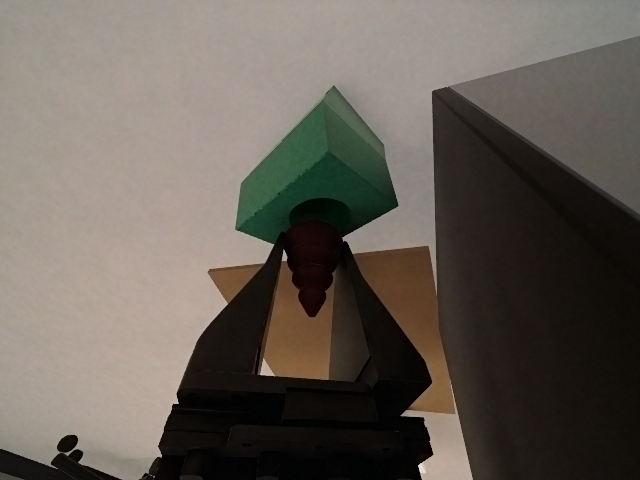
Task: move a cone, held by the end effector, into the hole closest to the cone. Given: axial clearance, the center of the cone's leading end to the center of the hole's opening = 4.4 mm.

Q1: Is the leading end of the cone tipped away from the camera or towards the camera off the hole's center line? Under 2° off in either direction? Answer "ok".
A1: Away
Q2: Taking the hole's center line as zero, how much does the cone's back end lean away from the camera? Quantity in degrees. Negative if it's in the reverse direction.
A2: -13
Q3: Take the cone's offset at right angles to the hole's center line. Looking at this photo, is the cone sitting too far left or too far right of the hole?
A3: It's sitting too far left.
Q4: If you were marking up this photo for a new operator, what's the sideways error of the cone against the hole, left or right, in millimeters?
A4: Left, 4.9 mm
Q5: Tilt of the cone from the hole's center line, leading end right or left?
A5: Right
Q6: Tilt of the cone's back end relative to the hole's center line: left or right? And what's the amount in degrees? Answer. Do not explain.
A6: Left, 3°
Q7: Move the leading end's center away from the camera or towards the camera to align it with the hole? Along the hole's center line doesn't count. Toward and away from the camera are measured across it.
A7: Towards
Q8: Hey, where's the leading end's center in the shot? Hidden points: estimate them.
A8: [313, 236]
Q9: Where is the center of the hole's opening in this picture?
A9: [320, 218]
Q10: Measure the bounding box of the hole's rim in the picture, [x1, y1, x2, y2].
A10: [288, 198, 351, 235]
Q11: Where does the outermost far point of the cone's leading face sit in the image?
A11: [314, 252]
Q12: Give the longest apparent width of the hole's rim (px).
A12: 63 px
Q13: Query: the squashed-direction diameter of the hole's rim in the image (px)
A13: 38 px
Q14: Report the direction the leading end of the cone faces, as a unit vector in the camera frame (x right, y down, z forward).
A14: [-0.01, -0.72, 0.70]
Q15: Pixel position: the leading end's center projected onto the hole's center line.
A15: [320, 225]
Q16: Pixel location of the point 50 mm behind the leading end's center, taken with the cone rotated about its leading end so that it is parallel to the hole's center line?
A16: [318, 321]
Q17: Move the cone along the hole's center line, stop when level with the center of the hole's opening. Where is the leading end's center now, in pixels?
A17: [312, 230]
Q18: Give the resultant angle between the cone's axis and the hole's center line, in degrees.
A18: 13°
